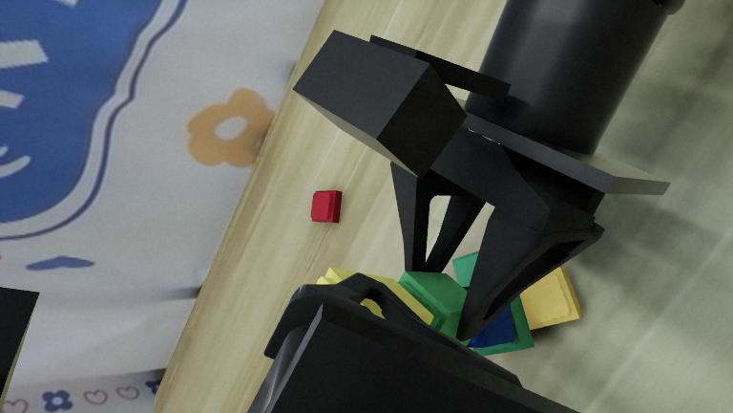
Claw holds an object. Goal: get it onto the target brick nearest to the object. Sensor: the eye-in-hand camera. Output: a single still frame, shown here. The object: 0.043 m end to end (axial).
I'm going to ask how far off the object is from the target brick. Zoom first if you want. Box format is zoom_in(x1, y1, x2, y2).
zoom_in(320, 220, 480, 380)
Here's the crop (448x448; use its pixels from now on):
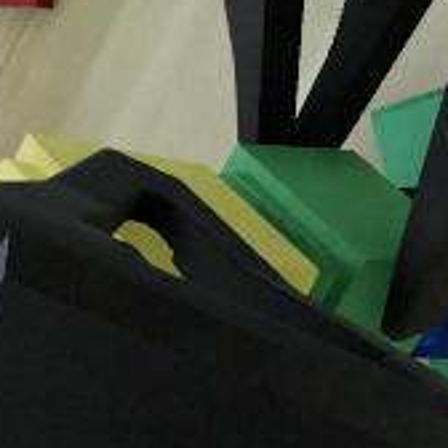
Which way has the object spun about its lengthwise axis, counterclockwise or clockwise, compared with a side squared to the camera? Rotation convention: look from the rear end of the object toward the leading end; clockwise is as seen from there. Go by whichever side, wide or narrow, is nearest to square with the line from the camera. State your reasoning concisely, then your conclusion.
Across its leading end, its midline runs from (180, 379) to (261, 214)
Square to the camera, that would run from (214, 400) to (226, 199)
So it's rolled about 31° clockwise
=> Clockwise
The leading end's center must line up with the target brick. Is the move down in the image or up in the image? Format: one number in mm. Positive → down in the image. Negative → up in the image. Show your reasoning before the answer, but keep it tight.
Leading end at (220, 298), target brick at (235, 275)
Gap along the axis ≈ 3.5 mm
Pushed straight on, it lands at (233, 296)
Its miss has a component of 21.0 px down in the image
Scale that way ≈ 6.26 px/mm
Offset = 21.0 / 6.26 = 3.4 mm
=> -3.4
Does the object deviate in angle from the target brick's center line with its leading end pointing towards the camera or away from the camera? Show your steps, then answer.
Leading end at (220, 298)
10 mm back along its center line: (175, 293)
If it were straight, that would be at (181, 301)
The difference has a component of 5.4 px away from the camera
At about 4.76 px/mm, that's 5.4 / 4.76 = 1.1 mm
Its rear end leans asin(1.1 / 10) = 6° that way, so its leading end points towards the camera
=> Towards
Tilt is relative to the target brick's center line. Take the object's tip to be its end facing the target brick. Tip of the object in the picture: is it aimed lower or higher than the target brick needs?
lower
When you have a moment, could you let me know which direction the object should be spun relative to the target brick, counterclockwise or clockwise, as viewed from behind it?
Clockwise
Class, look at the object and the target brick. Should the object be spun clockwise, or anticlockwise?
clockwise
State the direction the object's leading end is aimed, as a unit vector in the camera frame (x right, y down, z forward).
[0.76, 0.24, 0.60]
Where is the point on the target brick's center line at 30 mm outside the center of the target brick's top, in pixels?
(110, 283)
